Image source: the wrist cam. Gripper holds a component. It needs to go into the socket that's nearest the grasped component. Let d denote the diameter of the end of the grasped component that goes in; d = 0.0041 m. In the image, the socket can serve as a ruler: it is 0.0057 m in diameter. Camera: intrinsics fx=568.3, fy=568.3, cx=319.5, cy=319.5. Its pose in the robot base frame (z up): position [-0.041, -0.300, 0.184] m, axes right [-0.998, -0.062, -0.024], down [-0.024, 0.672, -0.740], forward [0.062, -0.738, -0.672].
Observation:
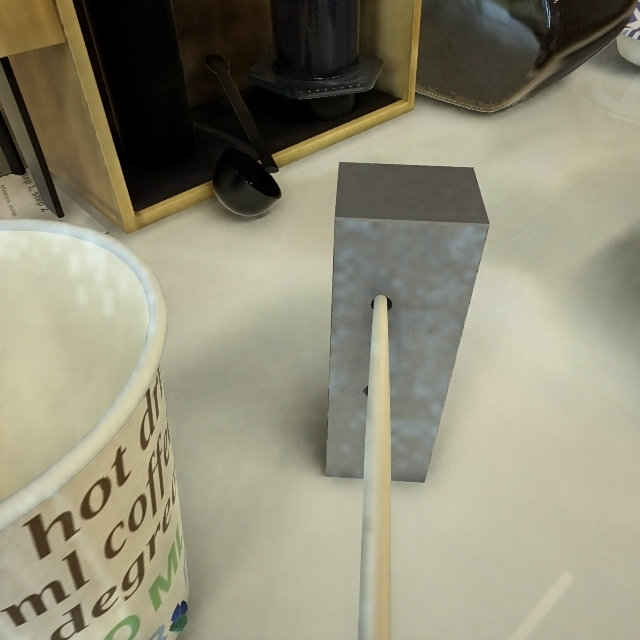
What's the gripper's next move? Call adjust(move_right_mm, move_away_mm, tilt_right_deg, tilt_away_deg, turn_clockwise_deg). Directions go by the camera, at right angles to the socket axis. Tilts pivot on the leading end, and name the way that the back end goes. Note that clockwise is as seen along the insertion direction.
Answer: adjust(0.2, 2.1, 2, 1, 0)
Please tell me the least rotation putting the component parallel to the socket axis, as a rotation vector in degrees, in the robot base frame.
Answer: [-1, 0, 2]
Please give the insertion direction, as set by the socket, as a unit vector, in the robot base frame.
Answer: [0.00, -1.00, 0.00]
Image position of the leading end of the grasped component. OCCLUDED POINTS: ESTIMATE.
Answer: (380, 299)
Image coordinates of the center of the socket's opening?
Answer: (381, 304)
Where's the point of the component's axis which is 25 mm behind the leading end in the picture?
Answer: (379, 367)
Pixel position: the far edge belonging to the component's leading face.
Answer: (380, 304)
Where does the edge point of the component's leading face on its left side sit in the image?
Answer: (374, 299)
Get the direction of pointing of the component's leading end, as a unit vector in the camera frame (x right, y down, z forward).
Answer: [0.09, -0.66, 0.75]
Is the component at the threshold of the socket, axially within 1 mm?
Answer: Yes
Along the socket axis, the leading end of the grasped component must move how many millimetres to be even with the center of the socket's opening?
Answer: 0.2 mm
